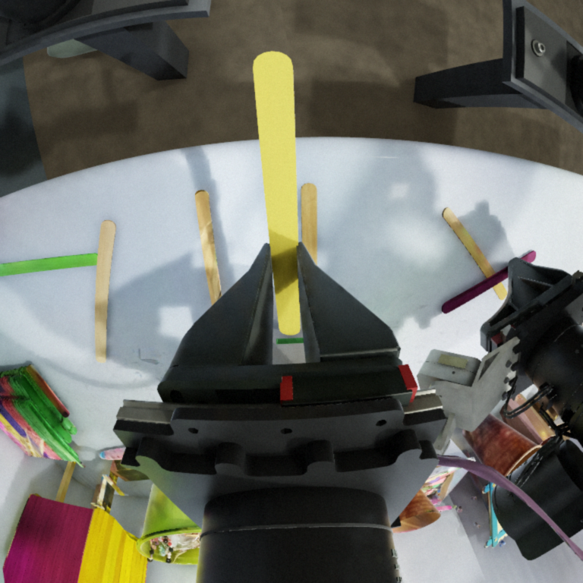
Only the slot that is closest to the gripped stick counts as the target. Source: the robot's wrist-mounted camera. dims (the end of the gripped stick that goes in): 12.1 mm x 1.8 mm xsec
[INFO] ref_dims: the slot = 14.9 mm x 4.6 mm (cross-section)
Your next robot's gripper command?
Tilt the gripped stick's rear end 8 degrees away from the camera, pivoting on its leading end. Turn it 4 degrees counterclockwise, as seen from its rear end. Then push it straight in.
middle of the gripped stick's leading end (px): [290, 334]
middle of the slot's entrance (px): [290, 340]
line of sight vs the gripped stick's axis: 45 degrees
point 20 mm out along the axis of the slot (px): [289, 311]
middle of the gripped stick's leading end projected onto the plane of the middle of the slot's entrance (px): [290, 340]
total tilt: 8 degrees
